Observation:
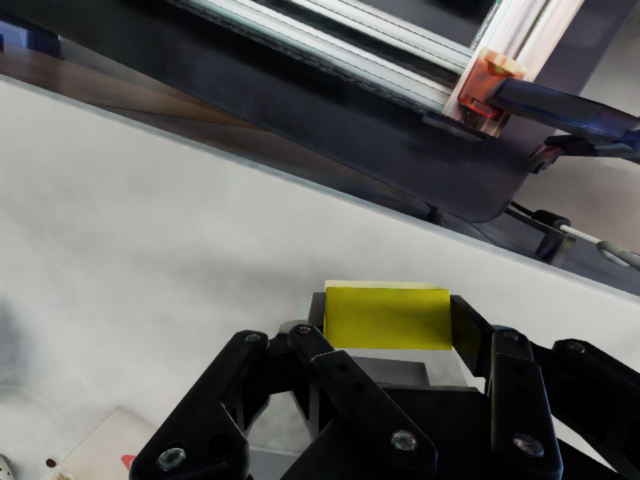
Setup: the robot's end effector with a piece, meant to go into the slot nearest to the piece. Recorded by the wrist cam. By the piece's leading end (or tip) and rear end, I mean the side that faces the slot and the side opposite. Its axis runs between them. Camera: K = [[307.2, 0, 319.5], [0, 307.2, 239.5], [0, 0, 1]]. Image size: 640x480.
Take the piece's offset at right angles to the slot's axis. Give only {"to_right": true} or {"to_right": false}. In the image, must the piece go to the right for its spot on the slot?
{"to_right": false}
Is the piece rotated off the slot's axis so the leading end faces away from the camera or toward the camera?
Toward
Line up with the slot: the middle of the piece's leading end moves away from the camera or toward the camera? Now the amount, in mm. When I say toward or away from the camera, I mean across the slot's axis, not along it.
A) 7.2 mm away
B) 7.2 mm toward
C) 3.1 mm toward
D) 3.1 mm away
A
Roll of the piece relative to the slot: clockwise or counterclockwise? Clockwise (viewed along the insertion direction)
Counterclockwise
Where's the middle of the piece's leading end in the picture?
(383, 340)
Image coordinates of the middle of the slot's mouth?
(372, 374)
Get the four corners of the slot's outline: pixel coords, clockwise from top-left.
(323, 353), (425, 362), (433, 401), (313, 388)
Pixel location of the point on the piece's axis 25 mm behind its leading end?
(383, 292)
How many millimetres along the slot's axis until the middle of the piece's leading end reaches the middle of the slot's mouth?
28.2 mm
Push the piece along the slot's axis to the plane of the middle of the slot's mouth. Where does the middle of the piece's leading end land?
(381, 384)
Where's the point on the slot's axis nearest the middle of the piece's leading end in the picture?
(373, 331)
